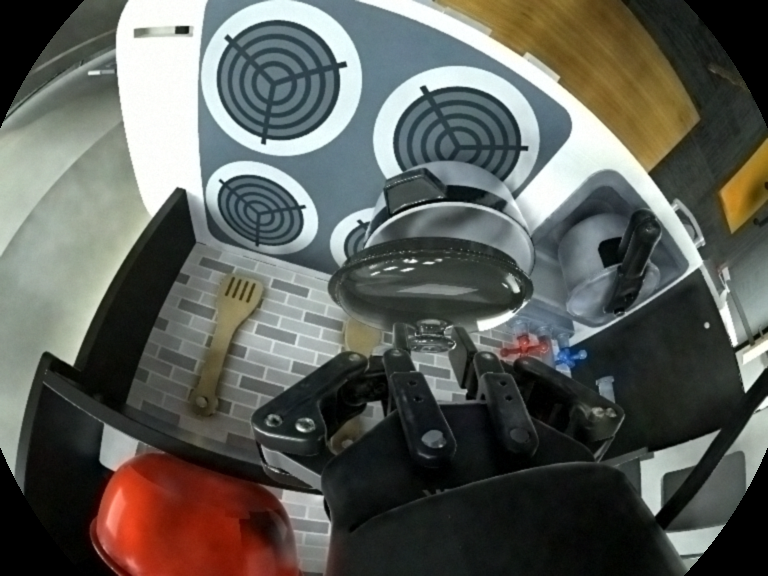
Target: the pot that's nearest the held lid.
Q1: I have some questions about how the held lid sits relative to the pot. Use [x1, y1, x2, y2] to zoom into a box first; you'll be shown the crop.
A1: [190, 30, 600, 440]
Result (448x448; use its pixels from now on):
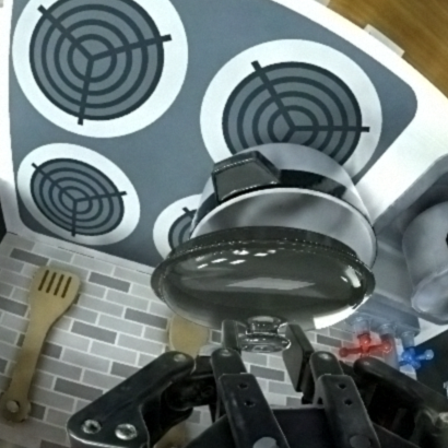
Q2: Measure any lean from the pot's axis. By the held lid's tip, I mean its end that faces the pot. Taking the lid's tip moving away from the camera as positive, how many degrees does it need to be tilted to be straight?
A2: 12°
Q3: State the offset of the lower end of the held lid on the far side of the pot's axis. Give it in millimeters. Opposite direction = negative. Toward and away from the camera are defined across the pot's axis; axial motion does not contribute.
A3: -16.6
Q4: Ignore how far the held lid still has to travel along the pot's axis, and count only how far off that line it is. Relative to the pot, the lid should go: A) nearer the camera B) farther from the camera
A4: B
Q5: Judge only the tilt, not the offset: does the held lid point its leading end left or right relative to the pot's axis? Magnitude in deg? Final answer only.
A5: 0 degrees
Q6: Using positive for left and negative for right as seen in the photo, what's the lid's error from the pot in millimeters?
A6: +12.3 mm
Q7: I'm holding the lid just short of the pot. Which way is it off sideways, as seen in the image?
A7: Left.
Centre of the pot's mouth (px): (282, 264)
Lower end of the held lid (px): (262, 279)
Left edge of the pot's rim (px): (193, 266)
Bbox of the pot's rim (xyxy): [192, 193, 372, 309]
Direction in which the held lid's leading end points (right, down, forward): [0.06, -0.92, 0.38]
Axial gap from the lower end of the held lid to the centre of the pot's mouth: 23.4 mm
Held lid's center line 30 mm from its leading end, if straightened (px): (262, 327)
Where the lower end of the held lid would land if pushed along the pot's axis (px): (262, 247)
